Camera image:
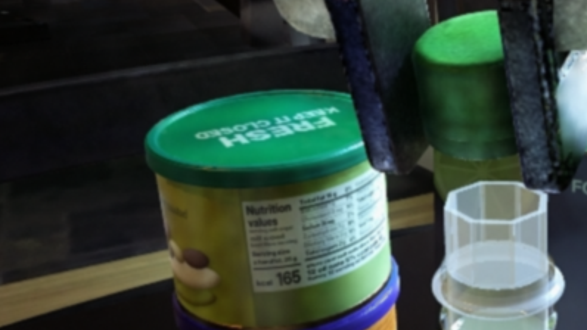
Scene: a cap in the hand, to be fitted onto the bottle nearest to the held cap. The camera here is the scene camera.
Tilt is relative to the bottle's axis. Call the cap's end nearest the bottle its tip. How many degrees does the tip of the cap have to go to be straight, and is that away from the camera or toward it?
11°, toward the camera

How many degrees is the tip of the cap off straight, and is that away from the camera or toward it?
11°, away from the camera

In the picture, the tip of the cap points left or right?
right

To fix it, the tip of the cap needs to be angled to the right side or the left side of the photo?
It needs to be angled to the left side.

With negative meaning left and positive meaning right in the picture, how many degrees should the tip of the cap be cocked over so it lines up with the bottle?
-7°
